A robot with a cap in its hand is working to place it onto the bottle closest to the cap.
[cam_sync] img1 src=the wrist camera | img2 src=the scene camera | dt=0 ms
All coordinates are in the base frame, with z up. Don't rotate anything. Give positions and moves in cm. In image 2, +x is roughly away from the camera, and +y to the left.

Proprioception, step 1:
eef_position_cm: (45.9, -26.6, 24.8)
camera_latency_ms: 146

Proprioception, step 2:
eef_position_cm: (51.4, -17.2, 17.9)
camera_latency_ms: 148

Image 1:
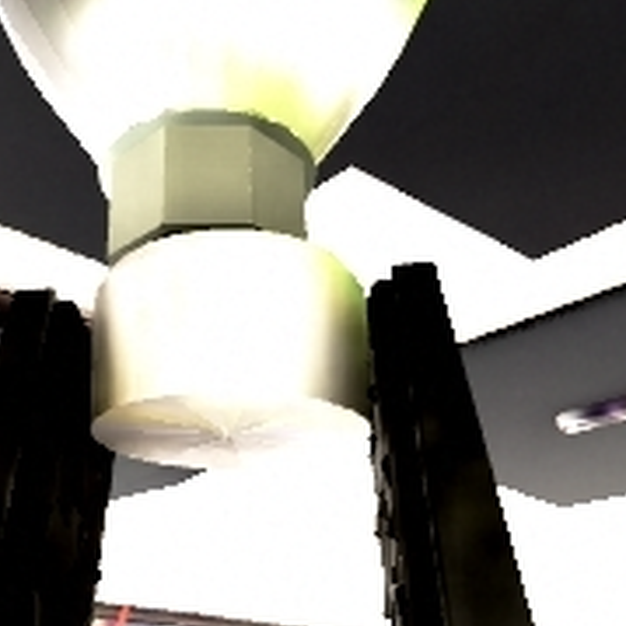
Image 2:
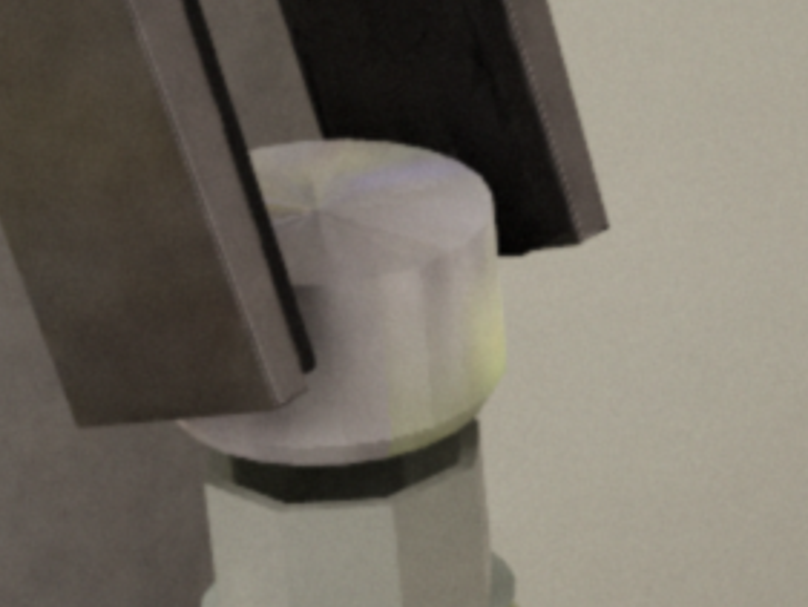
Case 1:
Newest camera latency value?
148 ms

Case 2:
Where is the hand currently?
(51.4, -17.2, 17.9)

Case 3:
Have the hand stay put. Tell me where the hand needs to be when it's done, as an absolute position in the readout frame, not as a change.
(51.4, -17.2, 17.9)

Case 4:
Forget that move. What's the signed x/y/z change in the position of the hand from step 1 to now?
(5.5, 9.4, -6.9)
